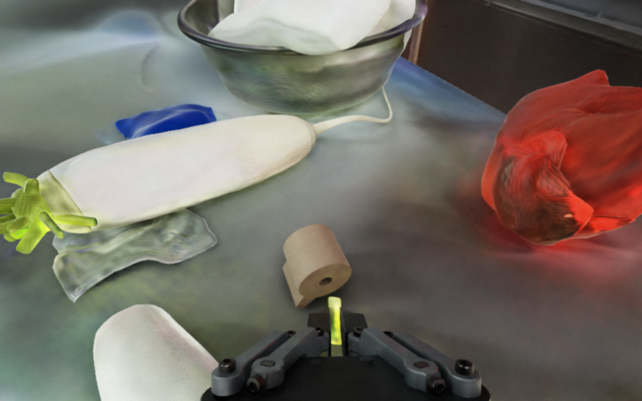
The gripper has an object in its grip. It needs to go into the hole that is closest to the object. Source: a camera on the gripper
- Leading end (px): [334, 296]
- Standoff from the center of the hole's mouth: 1.6 cm
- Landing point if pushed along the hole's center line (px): [325, 277]
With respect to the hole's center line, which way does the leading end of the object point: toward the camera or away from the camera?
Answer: Toward
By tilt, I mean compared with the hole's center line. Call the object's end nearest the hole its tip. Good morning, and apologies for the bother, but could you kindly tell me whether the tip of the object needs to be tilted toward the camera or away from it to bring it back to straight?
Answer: Away
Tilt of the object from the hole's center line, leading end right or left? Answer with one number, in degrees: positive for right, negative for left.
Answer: +23
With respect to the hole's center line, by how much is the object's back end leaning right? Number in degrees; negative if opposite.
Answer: -23
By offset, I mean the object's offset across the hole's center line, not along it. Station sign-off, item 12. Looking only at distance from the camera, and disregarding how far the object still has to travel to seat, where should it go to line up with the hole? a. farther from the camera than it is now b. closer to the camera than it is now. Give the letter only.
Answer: a
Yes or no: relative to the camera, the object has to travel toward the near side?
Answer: No
